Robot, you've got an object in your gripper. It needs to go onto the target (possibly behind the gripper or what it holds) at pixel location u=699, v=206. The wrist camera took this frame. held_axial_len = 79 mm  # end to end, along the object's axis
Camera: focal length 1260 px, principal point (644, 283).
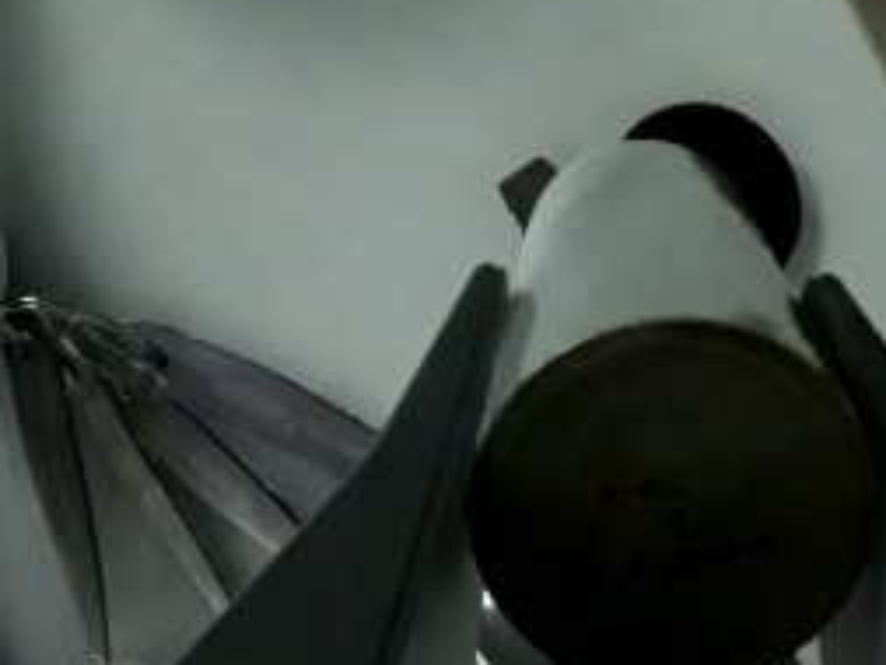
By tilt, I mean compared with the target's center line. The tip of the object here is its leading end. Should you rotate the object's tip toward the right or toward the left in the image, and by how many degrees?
Toward the right, 25°
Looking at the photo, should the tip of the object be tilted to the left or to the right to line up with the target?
To the right.
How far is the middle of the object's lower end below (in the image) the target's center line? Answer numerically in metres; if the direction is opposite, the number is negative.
-0.0003
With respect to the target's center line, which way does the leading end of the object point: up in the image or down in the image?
down
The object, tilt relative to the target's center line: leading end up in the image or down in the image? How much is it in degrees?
3° down
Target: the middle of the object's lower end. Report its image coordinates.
(641, 255)
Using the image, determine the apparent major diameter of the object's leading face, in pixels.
233
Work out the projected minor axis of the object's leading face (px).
224
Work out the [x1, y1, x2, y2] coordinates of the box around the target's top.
[606, 104, 798, 305]
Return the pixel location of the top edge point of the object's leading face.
(641, 139)
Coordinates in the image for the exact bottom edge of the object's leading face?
(641, 365)
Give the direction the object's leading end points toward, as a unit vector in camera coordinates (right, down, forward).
[-0.03, -0.28, 0.96]
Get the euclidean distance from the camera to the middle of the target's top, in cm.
19.8 cm
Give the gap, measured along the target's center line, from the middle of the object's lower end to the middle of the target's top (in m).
0.0276
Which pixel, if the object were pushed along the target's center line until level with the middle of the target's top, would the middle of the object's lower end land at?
(711, 206)
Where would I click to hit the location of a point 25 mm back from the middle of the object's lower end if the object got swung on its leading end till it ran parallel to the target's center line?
(558, 313)
